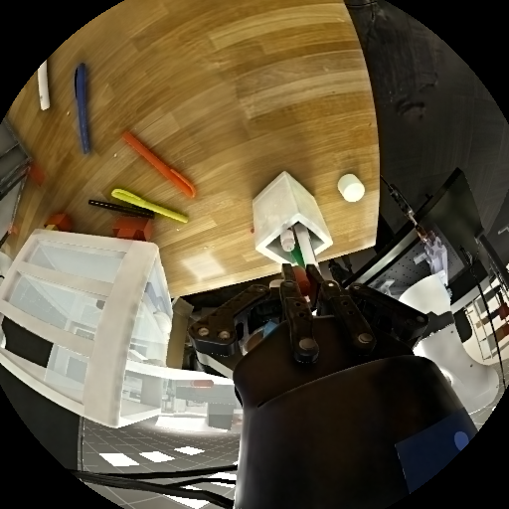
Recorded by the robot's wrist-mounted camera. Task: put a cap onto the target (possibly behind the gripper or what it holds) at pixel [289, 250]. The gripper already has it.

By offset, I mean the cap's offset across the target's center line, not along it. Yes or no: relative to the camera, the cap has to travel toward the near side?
Yes
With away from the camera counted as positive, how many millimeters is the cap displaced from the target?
2.4 mm
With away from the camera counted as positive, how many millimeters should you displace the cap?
-2.4 mm
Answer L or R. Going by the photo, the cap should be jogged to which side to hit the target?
L
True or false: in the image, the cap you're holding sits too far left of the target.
False
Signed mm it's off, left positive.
-2.6 mm
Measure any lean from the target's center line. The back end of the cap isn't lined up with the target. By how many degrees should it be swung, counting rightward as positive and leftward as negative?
-5°
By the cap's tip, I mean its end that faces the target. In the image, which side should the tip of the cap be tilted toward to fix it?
Right
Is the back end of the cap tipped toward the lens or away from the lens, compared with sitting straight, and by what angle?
Toward the lens, 33°
